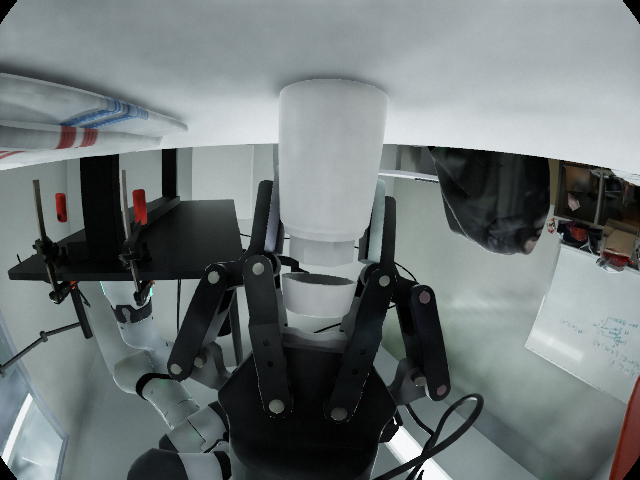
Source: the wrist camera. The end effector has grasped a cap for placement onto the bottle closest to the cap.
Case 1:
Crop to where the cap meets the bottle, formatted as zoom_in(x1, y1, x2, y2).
zoom_in(250, 250, 370, 370)
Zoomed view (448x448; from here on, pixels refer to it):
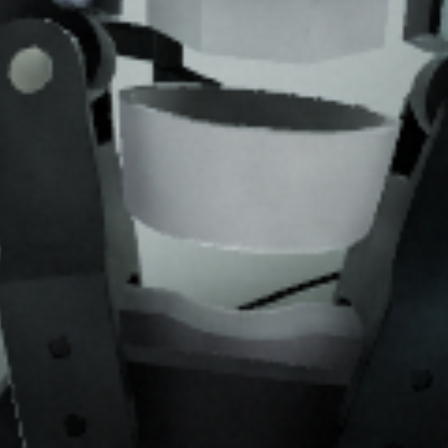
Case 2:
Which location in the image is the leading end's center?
(259, 106)
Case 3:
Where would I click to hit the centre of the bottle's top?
(269, 20)
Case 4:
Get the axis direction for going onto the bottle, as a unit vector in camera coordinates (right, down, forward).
[0.06, -0.97, -0.25]
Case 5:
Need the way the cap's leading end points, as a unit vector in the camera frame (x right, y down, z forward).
[0.10, -1.00, 0.00]
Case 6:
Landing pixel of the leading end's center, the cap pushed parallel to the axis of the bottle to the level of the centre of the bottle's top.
(264, 24)
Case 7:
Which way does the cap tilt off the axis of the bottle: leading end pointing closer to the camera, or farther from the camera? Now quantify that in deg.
Farther, 14.7°
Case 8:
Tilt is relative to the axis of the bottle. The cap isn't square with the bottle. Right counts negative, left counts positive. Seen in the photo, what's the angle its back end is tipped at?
2.1°
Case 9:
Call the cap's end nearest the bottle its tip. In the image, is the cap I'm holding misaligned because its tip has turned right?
Yes
